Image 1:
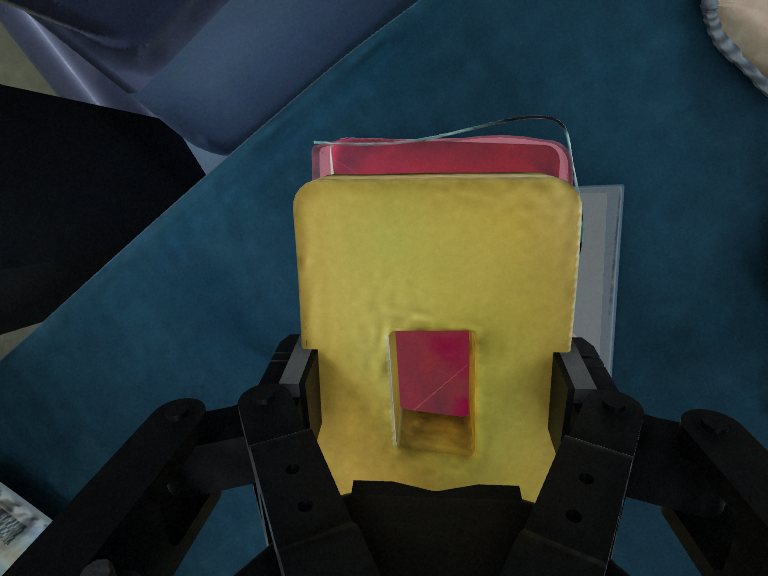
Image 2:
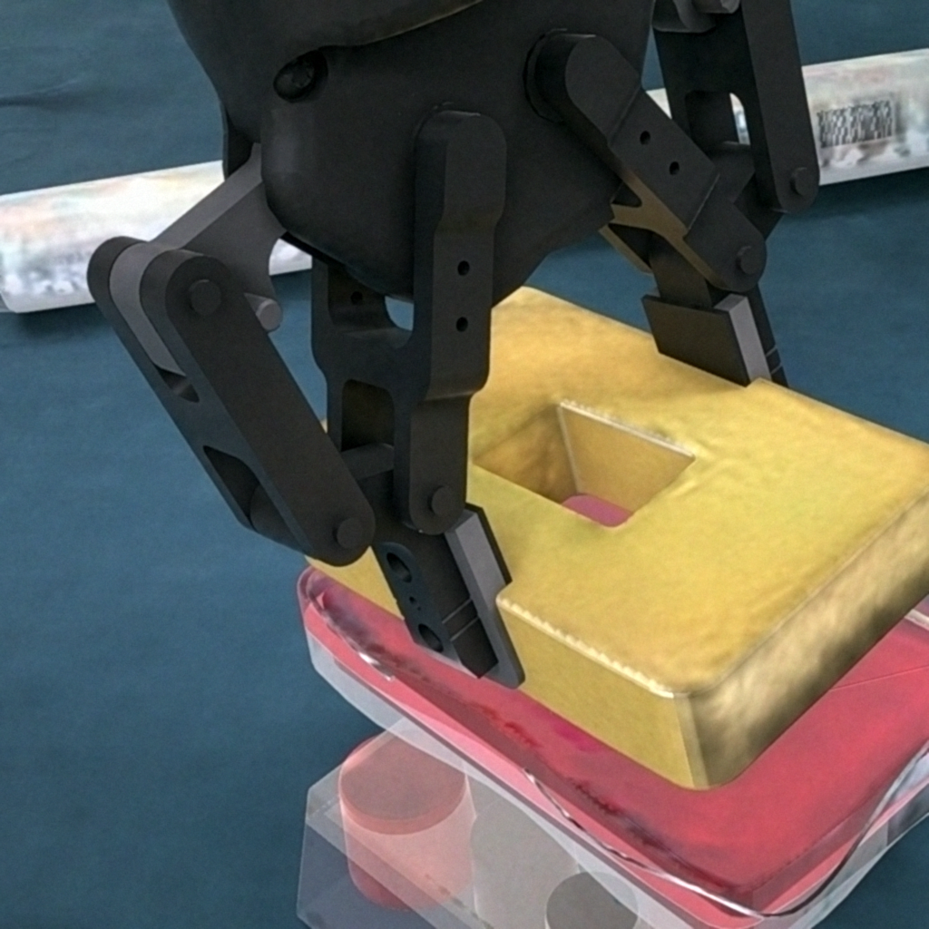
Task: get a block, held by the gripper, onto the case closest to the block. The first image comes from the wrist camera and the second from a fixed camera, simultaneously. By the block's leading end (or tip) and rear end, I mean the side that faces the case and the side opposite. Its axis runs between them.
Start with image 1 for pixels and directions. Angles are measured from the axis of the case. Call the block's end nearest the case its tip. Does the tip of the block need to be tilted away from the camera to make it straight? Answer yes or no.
yes

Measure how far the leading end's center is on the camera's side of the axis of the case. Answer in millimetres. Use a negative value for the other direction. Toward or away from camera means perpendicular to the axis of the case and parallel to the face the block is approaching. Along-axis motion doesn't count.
-5.2

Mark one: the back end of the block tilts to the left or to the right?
right

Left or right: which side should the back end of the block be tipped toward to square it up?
Left
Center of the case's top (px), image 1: [435, 330]
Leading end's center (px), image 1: [432, 356]
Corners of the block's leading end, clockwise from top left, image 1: [310, 174], [562, 170], [537, 512], [328, 504]
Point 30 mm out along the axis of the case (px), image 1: [426, 359]
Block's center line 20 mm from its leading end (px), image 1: [432, 384]
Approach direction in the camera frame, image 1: [0.18, -0.19, 0.97]
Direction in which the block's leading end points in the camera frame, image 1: [0.08, -0.27, 0.96]
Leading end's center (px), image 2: [610, 557]
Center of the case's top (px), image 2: [633, 610]
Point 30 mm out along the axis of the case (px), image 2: [626, 490]
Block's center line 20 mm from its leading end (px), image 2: [591, 478]
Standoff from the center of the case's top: 10.6 mm
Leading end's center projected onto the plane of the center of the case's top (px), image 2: [613, 597]
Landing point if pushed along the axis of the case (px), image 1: [435, 346]

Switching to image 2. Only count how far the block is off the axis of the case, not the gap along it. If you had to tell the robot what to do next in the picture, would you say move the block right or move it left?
I'd say move it right.

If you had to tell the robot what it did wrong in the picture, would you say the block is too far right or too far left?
I'd say it's too far left.
